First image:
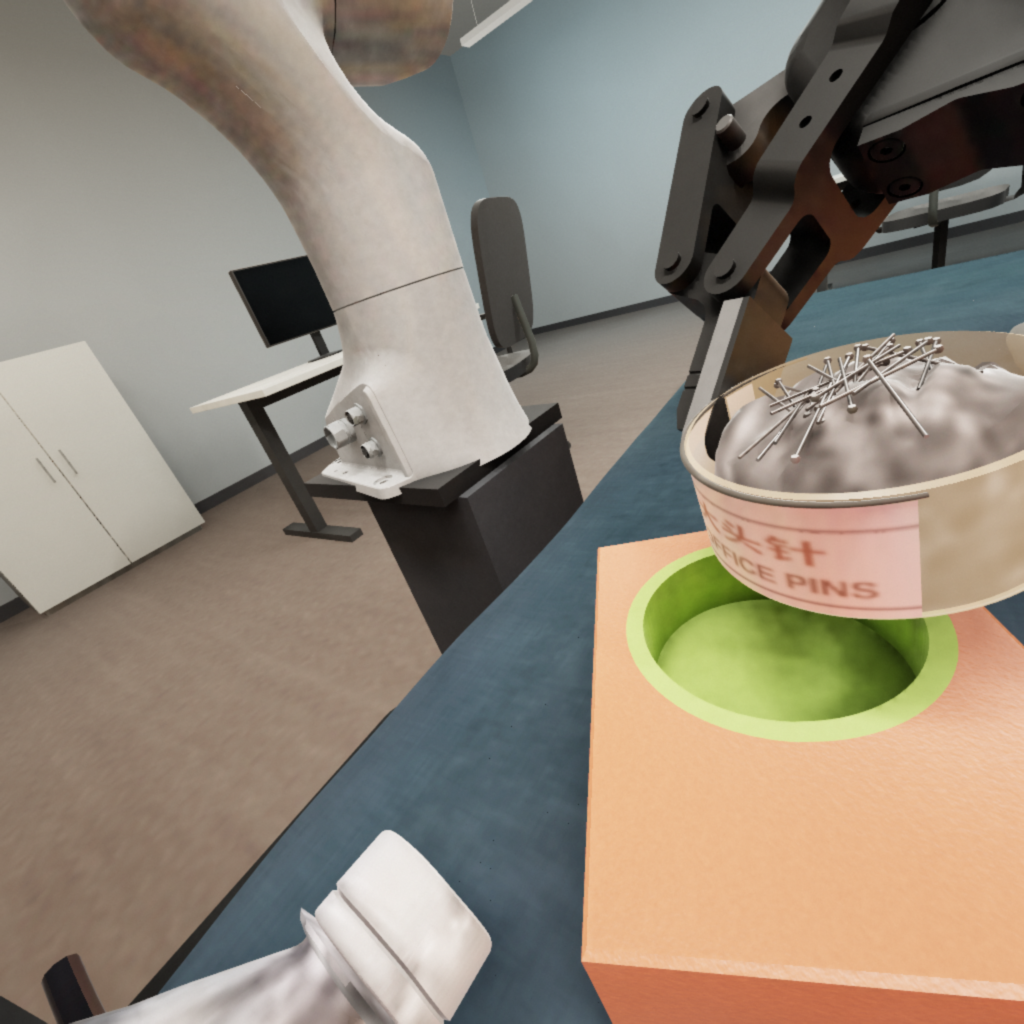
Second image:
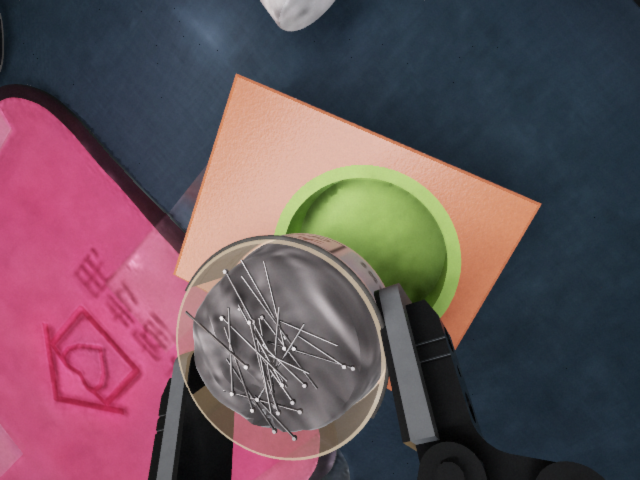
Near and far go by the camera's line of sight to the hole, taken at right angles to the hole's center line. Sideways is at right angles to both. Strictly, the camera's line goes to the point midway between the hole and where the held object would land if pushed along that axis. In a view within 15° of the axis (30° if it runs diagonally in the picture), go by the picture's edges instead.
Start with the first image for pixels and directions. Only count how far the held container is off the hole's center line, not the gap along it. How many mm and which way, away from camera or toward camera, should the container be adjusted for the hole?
1 mm away from the camera.
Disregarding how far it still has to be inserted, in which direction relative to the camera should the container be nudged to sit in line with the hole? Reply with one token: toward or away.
away
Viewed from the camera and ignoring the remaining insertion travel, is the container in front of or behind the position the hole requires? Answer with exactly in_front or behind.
in_front
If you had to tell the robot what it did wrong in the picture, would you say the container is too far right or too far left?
I'd say it's too far right.
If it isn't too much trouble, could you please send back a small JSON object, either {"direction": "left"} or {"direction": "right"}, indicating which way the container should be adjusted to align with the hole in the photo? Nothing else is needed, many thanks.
{"direction": "left"}
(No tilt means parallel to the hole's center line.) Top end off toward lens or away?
toward
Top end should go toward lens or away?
away
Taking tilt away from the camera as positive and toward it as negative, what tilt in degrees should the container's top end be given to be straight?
+5.4°
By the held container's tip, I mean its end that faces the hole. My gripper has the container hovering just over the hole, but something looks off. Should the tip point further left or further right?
Further left.
